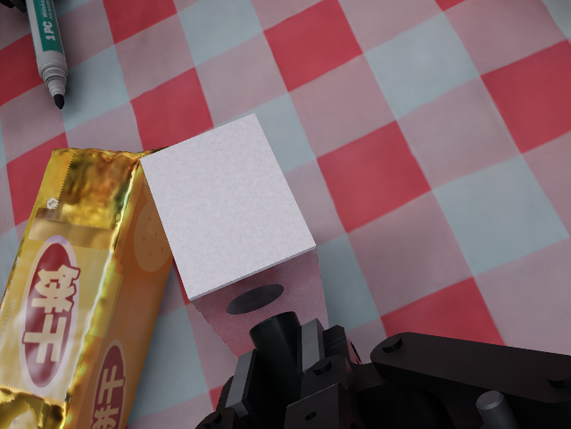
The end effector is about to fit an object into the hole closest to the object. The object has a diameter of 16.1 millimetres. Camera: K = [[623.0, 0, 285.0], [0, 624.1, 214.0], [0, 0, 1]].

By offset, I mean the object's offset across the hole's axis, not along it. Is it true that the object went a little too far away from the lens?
Yes

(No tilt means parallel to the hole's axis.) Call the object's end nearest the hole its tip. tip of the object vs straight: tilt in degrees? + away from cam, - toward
-4°

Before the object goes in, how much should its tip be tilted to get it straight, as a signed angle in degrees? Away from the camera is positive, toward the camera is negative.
+4°

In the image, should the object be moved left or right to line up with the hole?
Left

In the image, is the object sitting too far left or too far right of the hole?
Right

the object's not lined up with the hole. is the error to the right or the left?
to the right
